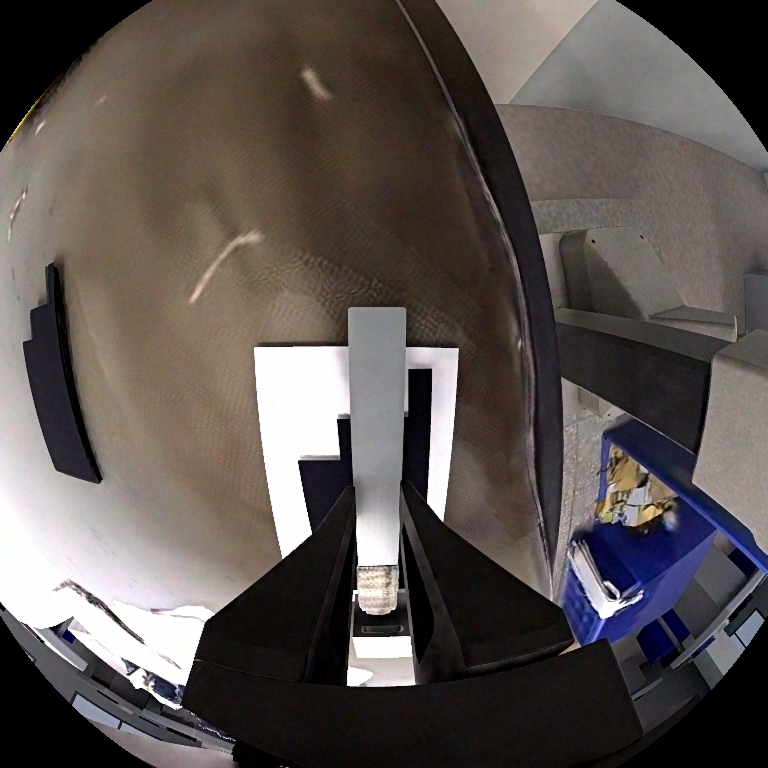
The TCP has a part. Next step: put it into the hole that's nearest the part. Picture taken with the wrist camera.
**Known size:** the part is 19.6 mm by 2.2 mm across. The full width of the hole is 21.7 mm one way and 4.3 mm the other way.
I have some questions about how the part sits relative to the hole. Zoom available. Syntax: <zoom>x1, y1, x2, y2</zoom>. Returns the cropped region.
<zoom>320, 520, 460, 660</zoom>
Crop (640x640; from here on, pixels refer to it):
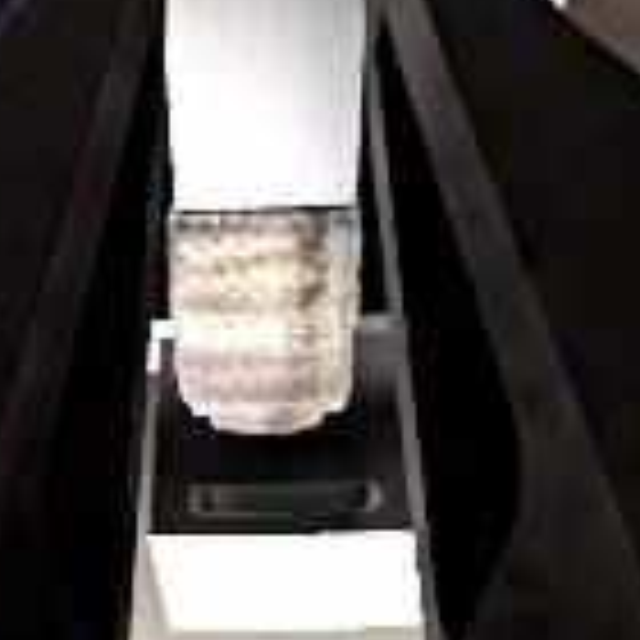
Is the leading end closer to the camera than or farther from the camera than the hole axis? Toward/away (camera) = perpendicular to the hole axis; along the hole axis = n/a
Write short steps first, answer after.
Leading end at [266, 426], hole at [285, 498]
Gap along the axis ≈ 16.3 mm
Pushed straight in, it lands at [271, 487]
Its miss has a component of 11.7 px farther from the camera
Scale that way ≈ 6.45 px/mm
Offset = 11.7 / 6.45 = 1.8 mm
=> Farther
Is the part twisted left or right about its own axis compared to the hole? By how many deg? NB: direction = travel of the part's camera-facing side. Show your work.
Across its leading end, its midline runs from [215, 428] to [317, 424]
Matched to the hole, that would run from [215, 426] to [317, 426]
So it's rolled about 2° right
=> Right, 2°
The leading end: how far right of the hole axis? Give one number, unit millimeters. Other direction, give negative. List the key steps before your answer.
Leading end at [266, 426], hole at [285, 498]
Gap along the axis ≈ 16.3 mm
Pushed straight in, it lands at [271, 487]
Its miss has a component of 13.3 px left
Scale that way ≈ 8.14 px/mm
Offset = 13.3 / 8.14 = 1.6 mm
=> -1.6
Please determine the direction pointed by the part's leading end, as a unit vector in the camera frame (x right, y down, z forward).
[-0.01, 0.96, 0.29]
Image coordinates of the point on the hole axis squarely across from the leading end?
[281, 438]
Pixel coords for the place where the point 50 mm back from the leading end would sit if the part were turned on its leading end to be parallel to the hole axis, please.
[248, 163]
